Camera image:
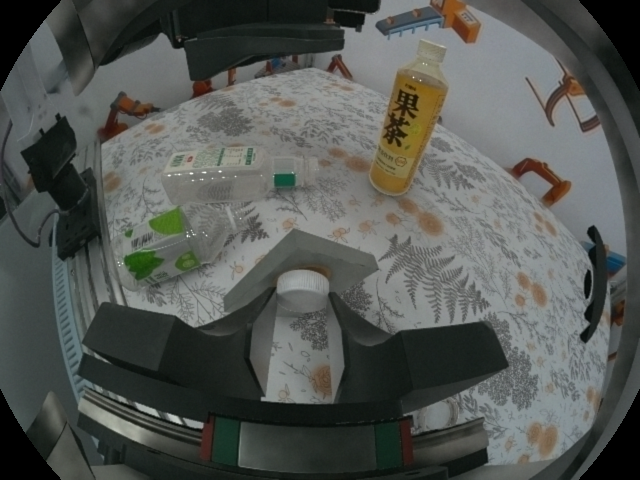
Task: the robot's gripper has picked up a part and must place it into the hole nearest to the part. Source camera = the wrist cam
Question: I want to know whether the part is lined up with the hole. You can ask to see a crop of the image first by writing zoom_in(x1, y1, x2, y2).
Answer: zoom_in(240, 220, 350, 330)
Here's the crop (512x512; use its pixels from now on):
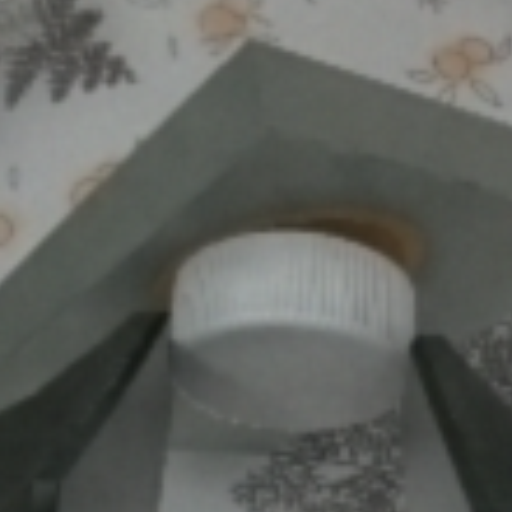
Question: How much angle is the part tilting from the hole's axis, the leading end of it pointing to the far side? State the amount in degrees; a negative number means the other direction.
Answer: 8
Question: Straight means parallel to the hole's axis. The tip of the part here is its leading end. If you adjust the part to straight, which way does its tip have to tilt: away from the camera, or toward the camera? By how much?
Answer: Toward the camera, 8 degrees
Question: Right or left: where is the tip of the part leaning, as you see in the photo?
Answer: right
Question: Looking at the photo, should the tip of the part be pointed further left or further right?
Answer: It should be pointed further left.
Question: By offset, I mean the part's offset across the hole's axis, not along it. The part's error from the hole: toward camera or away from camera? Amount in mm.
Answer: Toward camera, 3 mm.
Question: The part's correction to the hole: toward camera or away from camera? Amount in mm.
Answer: Away from camera, 3 mm.
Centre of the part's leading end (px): (294, 298)
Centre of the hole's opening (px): (290, 278)
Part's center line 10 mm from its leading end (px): (290, 362)
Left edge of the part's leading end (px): (176, 299)
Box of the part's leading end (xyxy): [174, 230, 413, 355]
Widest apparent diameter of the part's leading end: 239 px
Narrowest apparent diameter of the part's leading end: 124 px
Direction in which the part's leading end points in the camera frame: [0.01, -0.75, 0.67]
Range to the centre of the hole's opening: 16.0 cm
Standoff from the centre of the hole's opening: 5 mm
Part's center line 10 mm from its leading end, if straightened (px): (308, 365)
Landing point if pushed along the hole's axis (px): (287, 269)
